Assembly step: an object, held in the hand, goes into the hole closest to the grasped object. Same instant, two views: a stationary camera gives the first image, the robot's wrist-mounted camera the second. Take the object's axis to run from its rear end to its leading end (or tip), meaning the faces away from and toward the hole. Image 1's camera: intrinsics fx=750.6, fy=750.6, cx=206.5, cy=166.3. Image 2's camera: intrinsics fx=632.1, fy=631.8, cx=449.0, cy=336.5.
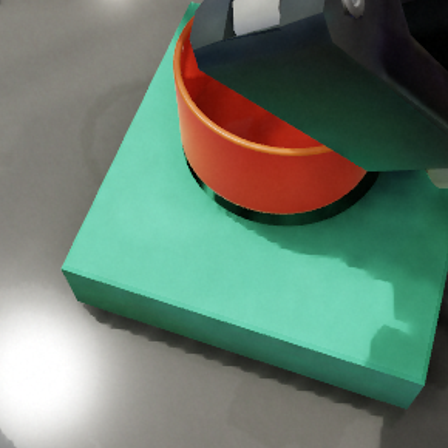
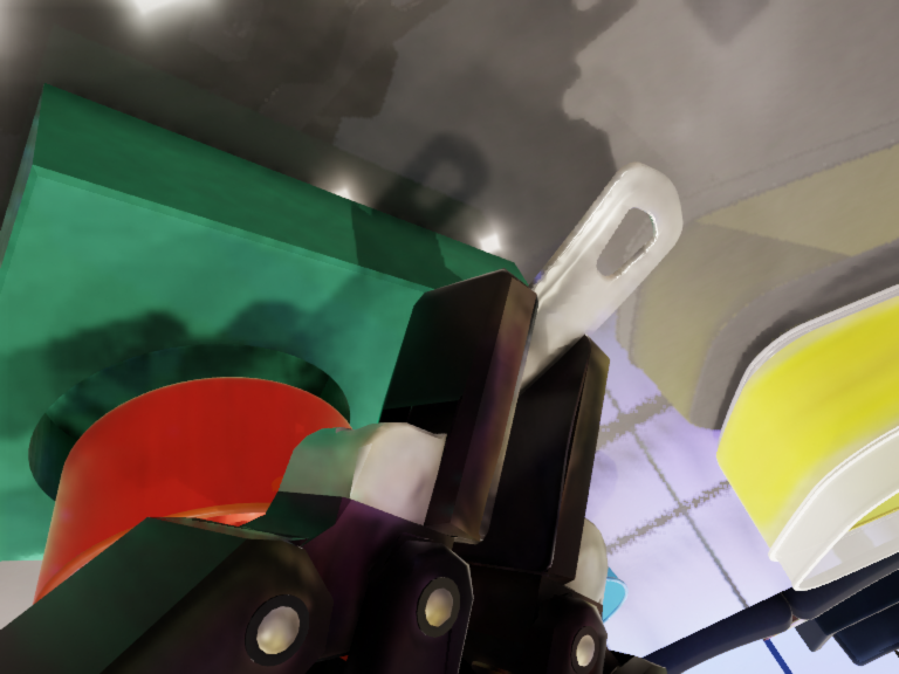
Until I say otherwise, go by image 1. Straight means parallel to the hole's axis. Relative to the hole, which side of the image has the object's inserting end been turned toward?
Left
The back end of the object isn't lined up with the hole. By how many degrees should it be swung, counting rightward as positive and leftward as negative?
-3°
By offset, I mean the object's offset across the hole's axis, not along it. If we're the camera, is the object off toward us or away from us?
toward us
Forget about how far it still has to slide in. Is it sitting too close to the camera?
Yes
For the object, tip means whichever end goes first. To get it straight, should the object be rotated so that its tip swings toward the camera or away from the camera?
Away from the camera
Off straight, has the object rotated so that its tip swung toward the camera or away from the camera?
Toward the camera
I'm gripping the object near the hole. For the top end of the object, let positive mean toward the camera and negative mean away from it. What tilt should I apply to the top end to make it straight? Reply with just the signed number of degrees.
4
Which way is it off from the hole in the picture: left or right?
Left
